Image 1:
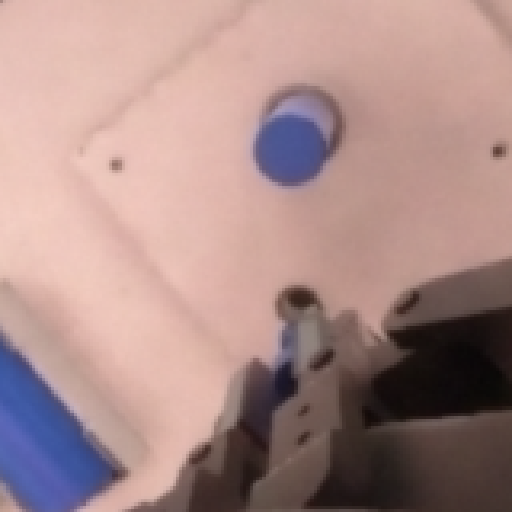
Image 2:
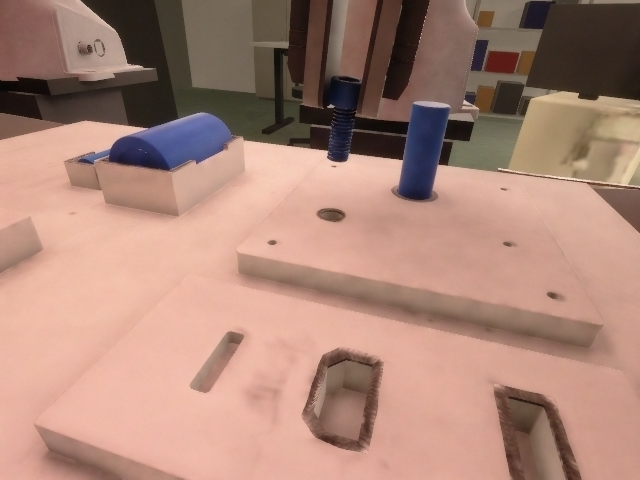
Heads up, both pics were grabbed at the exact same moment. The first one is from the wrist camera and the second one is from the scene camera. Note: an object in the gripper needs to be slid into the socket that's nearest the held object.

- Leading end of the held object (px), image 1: [296, 337]
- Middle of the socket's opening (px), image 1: [299, 306]
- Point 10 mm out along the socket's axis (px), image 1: [297, 318]
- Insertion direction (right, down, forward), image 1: [0.05, -0.05, 1.00]
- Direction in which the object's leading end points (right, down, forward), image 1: [-0.06, -0.04, 1.00]
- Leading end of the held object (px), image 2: [337, 158]
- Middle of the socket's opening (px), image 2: [331, 214]
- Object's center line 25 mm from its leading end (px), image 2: [347, 88]
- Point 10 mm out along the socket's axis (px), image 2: [333, 192]
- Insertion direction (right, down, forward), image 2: [-0.04, 0.86, 0.50]
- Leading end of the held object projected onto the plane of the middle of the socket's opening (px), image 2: [333, 215]
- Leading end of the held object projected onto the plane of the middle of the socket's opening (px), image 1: [302, 305]
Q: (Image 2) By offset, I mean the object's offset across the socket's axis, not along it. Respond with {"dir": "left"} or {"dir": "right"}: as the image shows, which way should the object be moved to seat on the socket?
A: {"dir": "left"}
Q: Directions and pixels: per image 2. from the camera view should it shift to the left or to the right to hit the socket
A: to the left
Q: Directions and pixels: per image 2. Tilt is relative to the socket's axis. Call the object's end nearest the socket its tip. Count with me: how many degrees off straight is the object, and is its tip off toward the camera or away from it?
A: 4.9 degrees, away from the camera.
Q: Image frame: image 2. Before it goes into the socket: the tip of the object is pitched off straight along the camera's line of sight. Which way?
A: Away from the lens
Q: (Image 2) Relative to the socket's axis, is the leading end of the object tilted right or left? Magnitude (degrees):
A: Left, 4.3°
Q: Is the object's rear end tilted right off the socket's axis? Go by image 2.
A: Yes
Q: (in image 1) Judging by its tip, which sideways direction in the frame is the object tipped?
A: Left
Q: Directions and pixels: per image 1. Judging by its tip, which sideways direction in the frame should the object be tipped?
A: Right
